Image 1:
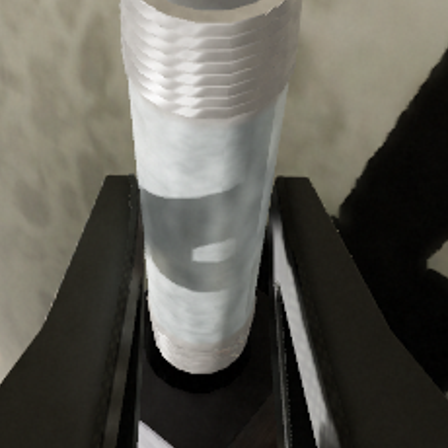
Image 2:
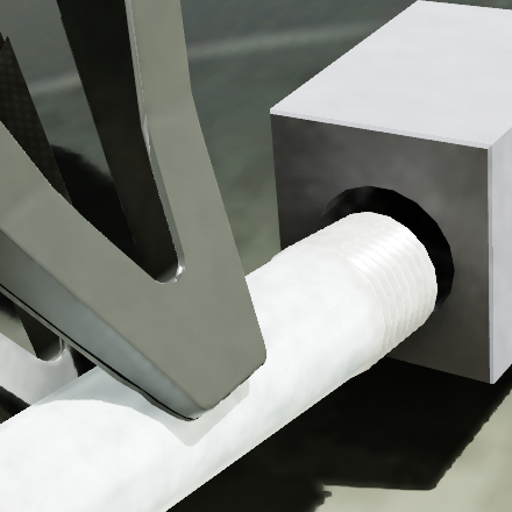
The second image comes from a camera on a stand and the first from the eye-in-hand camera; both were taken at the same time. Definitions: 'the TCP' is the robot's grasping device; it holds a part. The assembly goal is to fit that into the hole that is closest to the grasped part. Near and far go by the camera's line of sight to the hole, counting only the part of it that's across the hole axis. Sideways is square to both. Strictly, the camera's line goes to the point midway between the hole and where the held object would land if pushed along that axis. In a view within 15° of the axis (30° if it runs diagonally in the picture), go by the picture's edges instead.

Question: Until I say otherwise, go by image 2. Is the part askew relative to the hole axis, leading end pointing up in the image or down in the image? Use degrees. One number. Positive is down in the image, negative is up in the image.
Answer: 6
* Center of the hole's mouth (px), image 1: (198, 341)
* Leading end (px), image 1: (200, 327)
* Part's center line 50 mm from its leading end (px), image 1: (204, 201)
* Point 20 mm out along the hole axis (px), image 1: (198, 290)
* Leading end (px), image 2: (378, 274)
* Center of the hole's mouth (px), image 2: (383, 254)
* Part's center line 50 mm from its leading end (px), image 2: (157, 420)
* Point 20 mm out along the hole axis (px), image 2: (313, 319)
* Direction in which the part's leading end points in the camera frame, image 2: [0.70, -0.36, 0.62]
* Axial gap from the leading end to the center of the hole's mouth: 2.8 mm
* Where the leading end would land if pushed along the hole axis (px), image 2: (387, 265)
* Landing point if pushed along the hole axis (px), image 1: (200, 334)
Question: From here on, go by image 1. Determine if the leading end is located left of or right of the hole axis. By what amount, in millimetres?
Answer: Right, 0.5 mm
